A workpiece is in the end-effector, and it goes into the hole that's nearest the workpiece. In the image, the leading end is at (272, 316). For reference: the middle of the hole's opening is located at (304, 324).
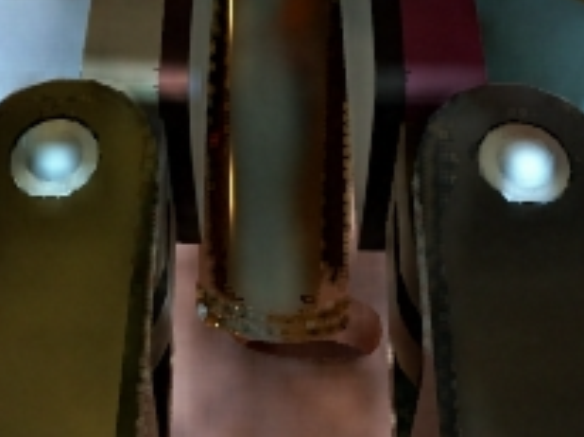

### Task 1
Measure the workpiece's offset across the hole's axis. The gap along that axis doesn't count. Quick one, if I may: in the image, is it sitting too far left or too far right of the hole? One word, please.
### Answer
left
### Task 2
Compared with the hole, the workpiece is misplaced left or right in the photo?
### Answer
Left
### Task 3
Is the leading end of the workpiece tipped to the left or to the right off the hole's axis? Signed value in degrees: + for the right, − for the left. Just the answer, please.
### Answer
-1
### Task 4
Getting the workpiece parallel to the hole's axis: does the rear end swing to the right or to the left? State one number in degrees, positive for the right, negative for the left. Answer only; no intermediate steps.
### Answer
-1
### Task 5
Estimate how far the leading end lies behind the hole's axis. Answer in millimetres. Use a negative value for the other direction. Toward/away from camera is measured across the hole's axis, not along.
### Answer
-2.3
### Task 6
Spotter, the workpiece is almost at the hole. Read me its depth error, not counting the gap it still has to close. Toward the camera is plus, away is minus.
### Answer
+2.3 mm
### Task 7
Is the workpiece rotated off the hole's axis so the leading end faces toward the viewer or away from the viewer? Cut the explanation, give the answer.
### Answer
toward
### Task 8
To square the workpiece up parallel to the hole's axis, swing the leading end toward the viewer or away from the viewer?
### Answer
away
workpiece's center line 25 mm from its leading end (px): (274, 213)
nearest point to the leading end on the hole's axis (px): (305, 299)
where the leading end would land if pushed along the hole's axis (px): (273, 340)
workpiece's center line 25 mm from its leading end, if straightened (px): (269, 250)
